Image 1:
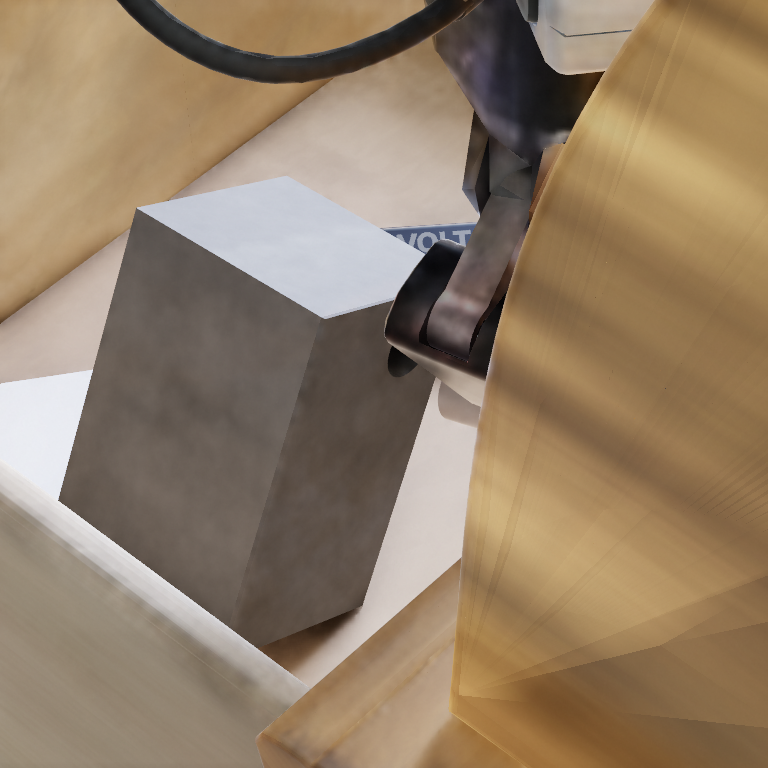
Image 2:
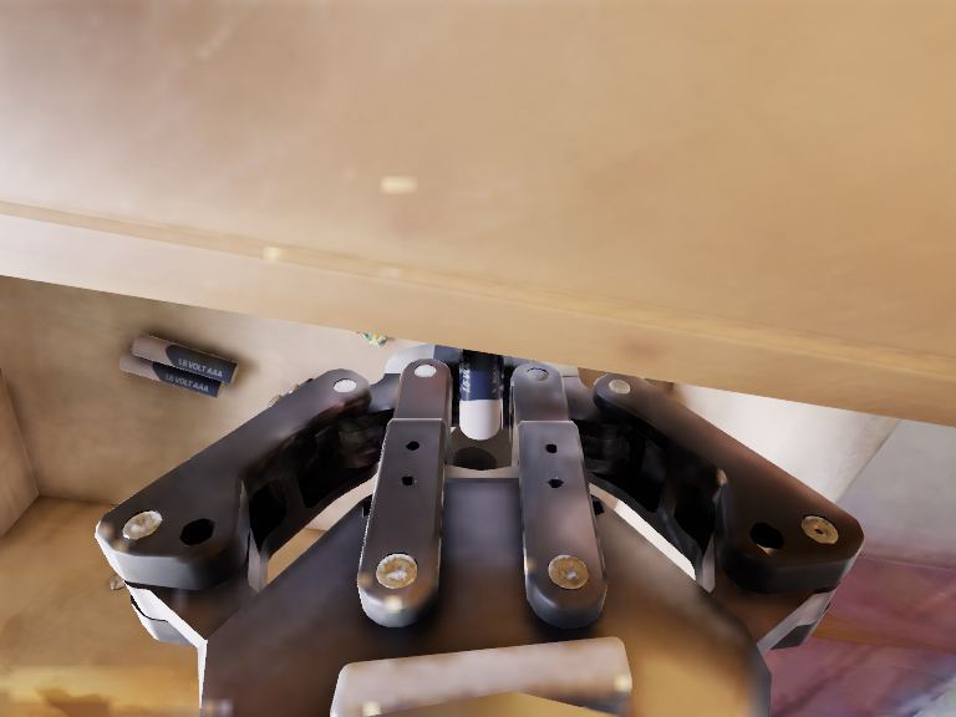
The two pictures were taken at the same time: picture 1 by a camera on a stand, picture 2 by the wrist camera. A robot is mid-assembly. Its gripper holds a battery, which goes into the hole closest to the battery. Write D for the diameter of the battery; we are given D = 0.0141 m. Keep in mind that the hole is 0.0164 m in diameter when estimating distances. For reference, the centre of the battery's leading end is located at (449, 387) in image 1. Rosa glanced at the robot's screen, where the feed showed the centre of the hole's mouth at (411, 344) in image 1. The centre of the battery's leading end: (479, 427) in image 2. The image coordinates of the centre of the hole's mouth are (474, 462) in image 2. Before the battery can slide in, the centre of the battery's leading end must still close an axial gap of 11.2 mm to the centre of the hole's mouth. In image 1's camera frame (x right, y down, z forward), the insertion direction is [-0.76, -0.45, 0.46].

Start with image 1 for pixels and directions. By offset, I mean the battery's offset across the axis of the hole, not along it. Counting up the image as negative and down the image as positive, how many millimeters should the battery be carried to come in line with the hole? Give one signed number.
-3.8 mm

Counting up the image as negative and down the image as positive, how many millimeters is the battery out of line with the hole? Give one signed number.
+3.8 mm

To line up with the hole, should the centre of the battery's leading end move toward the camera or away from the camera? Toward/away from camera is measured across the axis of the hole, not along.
Toward

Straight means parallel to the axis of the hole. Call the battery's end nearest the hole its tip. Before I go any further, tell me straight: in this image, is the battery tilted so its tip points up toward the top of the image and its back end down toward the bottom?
No

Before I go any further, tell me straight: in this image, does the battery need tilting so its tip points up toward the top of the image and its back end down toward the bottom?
Yes

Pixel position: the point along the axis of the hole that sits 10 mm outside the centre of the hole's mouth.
(445, 365)

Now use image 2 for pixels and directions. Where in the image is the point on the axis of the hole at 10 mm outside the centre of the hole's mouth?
(478, 441)

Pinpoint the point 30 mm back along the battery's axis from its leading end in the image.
(480, 365)

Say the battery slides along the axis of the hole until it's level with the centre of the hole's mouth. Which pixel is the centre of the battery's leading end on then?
(475, 451)

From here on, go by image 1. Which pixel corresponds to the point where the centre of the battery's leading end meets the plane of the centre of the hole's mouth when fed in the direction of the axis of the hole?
(411, 364)
